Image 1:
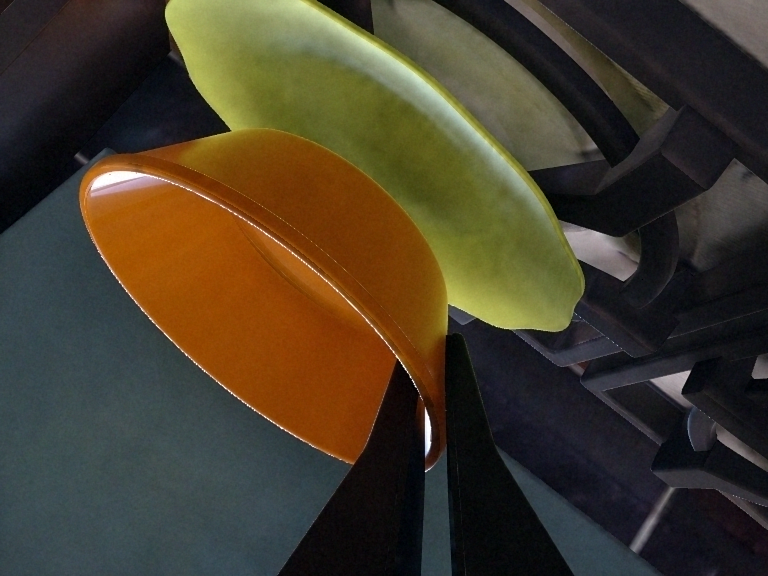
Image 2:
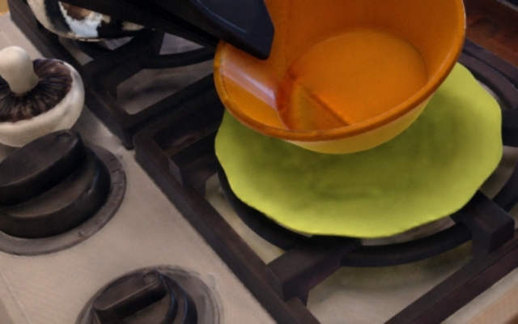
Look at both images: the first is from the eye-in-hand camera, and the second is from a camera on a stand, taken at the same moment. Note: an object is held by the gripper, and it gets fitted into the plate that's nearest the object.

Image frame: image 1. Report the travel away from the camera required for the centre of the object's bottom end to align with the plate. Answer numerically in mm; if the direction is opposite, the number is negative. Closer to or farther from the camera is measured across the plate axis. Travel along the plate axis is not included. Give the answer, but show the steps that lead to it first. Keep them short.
Image 1: leading end at (333, 233), plate at (363, 173)
Image 2: leading end at (351, 91), plate at (366, 124)
Let g be the gap along the axis, d the offset away from image 1's camera, and s the offset to the right in image 1
s ≈ 2.9 mm
In image 1 it looks 12.6 mm out along the axis: 0.94 g + 0.35 d = 12.6
In image 2 it looks -4.0 mm across the axis (right is positive): 0.84 d - 0.55 s = -4.0
Solving: g = 14.5 mm, d = -2.9 mm
Answer: 2.9

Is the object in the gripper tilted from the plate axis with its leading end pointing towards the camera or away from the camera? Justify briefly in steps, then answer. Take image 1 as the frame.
Leading end at (333, 233)
20 mm back along its center line: (273, 307)
If it were straight, that would be at (270, 312)
The difference has a component of 3.6 px towards the camera
At about 0.98 px/mm, that's 3.6 / 0.98 = 3.7 mm
Its tail end leans asin(3.7 / 20) = 11° that way, so its leading end points away from the camera
Answer: away

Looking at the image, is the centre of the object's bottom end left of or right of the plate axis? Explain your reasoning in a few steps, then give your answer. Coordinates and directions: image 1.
Leading end at (333, 233), plate at (363, 173)
Gap along the axis ≈ 14.6 mm
Pushed straight in, it lands at (377, 178)
Its miss has a component of 14.5 px right
Scale that way ≈ 5.01 px/mm
Offset = 14.5 / 5.01 = 2.9 mm
Answer: right
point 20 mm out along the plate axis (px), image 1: (303, 247)
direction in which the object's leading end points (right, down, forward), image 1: [0.54, -0.72, 0.45]
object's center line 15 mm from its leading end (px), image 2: (341, 59)
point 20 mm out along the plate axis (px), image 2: (362, 79)
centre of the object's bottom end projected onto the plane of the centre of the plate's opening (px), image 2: (354, 123)

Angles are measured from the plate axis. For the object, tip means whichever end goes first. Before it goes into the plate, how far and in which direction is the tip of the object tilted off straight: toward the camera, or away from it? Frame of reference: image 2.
6° away from the camera

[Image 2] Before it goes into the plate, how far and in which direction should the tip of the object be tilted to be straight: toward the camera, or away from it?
6° toward the camera
